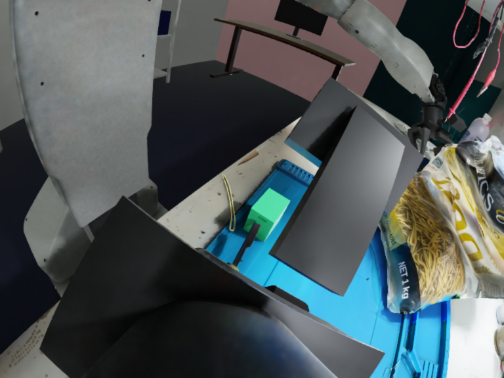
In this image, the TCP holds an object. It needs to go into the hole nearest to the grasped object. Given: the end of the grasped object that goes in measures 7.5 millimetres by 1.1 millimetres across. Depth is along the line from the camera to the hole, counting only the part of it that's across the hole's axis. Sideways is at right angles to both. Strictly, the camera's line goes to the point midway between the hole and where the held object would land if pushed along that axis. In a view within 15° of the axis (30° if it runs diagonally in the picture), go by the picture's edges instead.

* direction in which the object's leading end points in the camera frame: [0.43, -0.64, 0.63]
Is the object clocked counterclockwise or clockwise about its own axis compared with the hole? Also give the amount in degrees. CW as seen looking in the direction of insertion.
Hard to tell from this view: somewhere between 19.0 deg clockwise and 23.0 deg counterclockwise. A closer look or another angle would help.
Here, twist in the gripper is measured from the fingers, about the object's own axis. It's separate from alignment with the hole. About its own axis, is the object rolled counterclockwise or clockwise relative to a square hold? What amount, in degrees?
Unclear from this view: probably between 34.0 deg clockwise and 8.0 deg counterclockwise. A closer look or another angle would help.
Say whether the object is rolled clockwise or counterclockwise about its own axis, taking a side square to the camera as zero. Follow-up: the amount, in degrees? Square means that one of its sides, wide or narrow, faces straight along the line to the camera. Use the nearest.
Can't tell exactly from this view: probably between 23.0 deg clockwise and 19.0 deg counterclockwise. I'd look again from closer, or from another side.
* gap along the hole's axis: 7 mm
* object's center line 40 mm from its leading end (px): (235, 261)
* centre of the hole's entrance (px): (261, 218)
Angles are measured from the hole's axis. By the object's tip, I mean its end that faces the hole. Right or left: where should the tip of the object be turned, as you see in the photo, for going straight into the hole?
right
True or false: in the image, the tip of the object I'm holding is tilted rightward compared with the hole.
False
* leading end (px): (257, 223)
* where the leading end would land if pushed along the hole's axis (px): (261, 218)
